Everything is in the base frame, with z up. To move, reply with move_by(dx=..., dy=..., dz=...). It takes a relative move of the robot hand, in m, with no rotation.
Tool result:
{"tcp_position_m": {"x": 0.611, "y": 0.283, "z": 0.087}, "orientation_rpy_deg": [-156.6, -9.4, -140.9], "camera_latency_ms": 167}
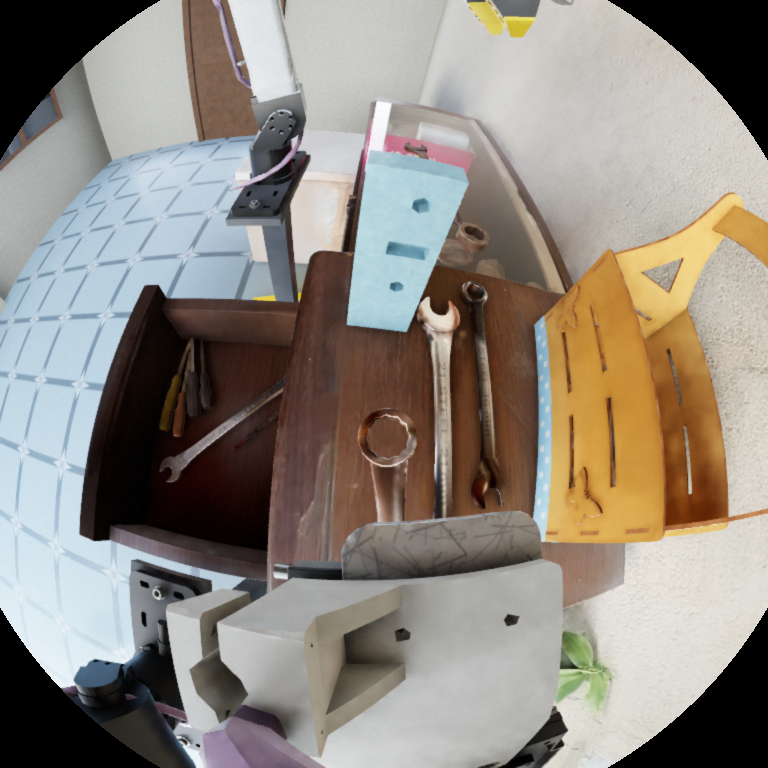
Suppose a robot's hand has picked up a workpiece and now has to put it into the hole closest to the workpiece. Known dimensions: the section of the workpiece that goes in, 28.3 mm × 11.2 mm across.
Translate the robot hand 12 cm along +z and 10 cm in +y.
move_by(dx=0.000, dy=0.100, dz=0.120)
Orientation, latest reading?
[-156.6, -9.4, -140.9]
